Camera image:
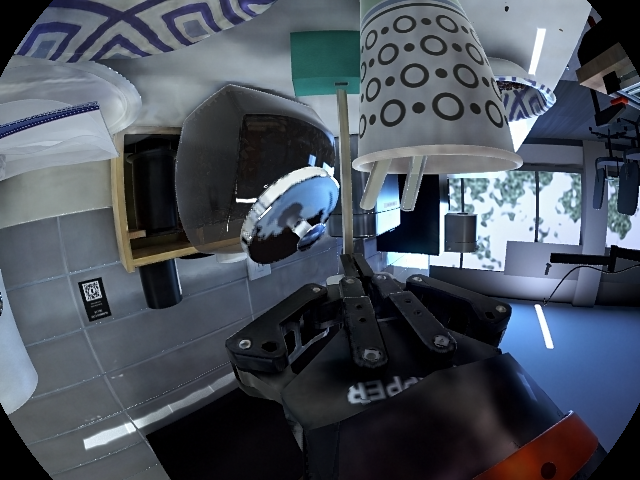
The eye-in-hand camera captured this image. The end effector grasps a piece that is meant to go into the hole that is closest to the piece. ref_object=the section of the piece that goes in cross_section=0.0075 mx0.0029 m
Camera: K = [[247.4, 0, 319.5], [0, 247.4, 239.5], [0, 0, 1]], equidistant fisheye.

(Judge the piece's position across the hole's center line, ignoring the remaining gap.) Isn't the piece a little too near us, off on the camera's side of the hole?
Yes
